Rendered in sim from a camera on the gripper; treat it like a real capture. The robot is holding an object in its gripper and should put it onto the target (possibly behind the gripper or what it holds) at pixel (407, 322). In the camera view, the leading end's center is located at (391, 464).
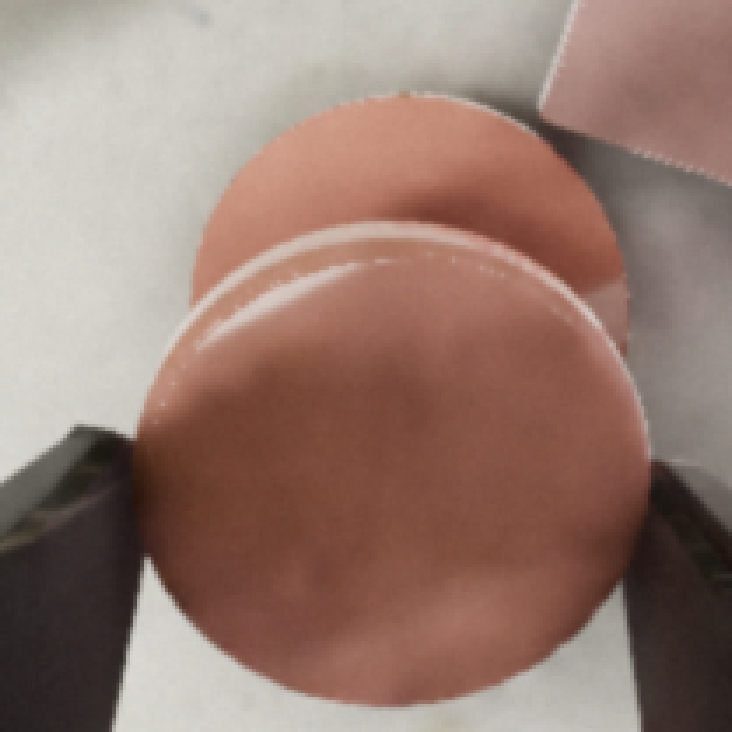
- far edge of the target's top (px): (360, 519)
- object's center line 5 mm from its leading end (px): (392, 483)
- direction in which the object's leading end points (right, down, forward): [-0.04, -0.41, 0.91]
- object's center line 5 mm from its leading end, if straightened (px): (387, 481)
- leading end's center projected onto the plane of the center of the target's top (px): (406, 396)

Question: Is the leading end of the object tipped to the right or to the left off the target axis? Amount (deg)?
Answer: 6.5° left

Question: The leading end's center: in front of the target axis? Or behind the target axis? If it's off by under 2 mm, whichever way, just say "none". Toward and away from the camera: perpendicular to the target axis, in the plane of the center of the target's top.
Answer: behind

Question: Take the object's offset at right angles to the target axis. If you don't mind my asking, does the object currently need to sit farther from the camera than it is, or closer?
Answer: closer

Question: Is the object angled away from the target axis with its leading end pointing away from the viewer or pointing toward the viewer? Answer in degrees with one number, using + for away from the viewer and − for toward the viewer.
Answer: -2.1
